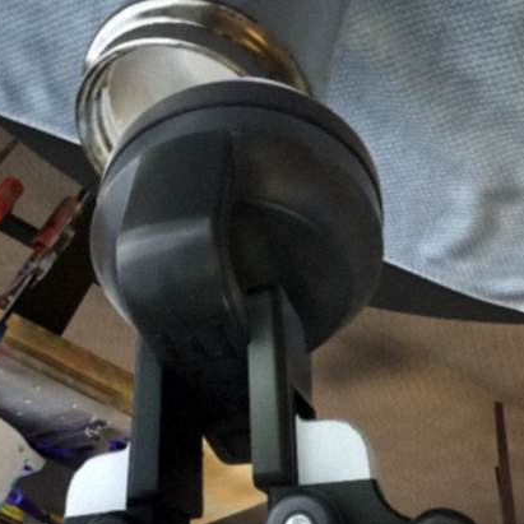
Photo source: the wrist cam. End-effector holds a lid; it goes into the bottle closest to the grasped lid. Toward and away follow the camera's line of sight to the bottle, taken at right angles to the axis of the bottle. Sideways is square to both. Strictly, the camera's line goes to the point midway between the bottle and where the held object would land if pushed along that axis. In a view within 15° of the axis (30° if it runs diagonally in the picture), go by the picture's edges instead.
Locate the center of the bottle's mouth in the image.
[180, 148]
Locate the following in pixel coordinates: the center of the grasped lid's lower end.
[245, 181]
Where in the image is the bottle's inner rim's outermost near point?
[216, 60]
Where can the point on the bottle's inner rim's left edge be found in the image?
[80, 99]
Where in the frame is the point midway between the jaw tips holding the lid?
[224, 317]
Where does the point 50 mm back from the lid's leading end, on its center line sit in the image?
[234, 286]
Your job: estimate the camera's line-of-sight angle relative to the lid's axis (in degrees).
31 degrees
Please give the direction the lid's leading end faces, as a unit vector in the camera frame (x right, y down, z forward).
[0.02, -0.60, 0.80]
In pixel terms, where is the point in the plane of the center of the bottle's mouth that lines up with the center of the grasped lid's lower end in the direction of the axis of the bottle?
[252, 163]
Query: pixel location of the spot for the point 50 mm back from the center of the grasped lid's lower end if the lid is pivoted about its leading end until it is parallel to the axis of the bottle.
[198, 300]
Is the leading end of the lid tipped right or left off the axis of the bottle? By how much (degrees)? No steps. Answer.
Left, 7 degrees
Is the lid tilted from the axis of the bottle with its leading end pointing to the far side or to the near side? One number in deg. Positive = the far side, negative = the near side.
+11
